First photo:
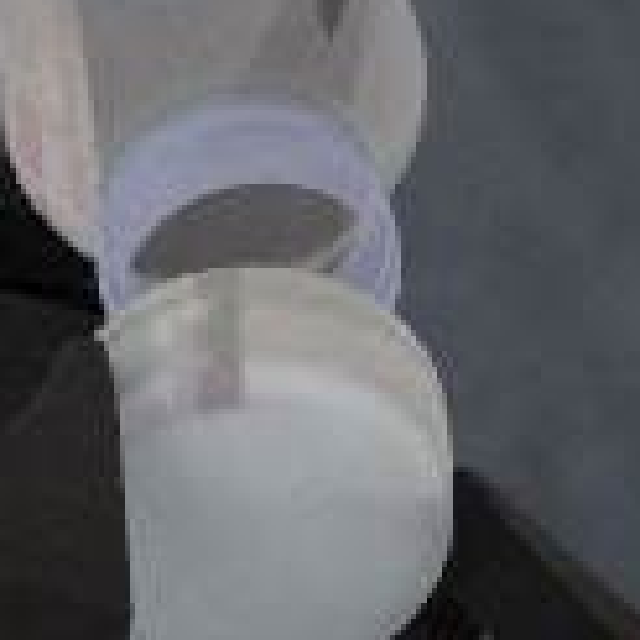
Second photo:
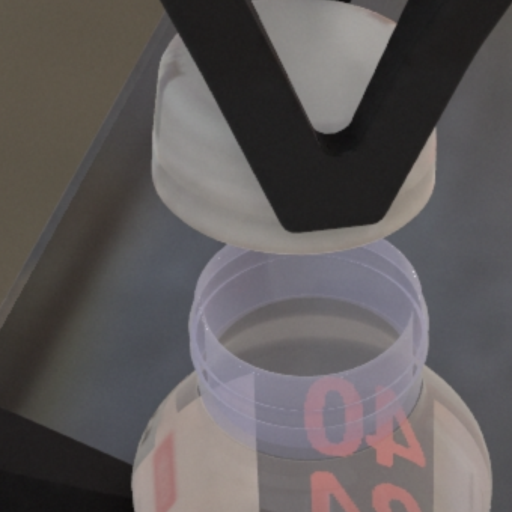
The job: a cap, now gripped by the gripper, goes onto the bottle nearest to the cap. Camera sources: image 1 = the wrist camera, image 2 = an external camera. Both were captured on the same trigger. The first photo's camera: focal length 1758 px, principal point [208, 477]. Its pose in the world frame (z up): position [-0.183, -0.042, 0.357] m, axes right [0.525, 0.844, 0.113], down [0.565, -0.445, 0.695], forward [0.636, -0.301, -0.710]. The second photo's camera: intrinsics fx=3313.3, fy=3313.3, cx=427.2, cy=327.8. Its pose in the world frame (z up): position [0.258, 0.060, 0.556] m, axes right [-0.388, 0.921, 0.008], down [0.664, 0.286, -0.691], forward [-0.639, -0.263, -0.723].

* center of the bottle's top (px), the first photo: [256, 298]
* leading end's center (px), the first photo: [253, 428]
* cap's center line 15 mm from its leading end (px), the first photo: [255, 512]
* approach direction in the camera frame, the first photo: [-0.11, -0.69, 0.71]
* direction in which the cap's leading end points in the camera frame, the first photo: [0.01, -0.60, 0.80]
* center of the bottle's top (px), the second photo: [308, 297]
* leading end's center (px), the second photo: [293, 177]
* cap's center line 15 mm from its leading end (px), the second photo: [296, 91]
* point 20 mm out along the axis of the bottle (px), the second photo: [305, 202]
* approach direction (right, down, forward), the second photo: [-0.01, 0.69, 0.72]
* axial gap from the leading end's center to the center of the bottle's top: 22.3 mm
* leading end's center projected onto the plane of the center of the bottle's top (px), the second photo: [296, 284]
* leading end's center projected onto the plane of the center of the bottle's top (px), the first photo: [228, 299]

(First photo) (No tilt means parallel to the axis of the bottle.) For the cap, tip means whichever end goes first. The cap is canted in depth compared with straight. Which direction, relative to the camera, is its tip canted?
Away from the camera

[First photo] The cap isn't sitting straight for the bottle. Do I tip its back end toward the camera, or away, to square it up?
Away

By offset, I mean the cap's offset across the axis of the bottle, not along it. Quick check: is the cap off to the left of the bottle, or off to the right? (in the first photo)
It's off to the left.

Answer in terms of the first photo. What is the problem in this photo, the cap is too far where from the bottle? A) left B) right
A

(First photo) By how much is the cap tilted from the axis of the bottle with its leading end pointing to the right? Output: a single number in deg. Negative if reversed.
+5
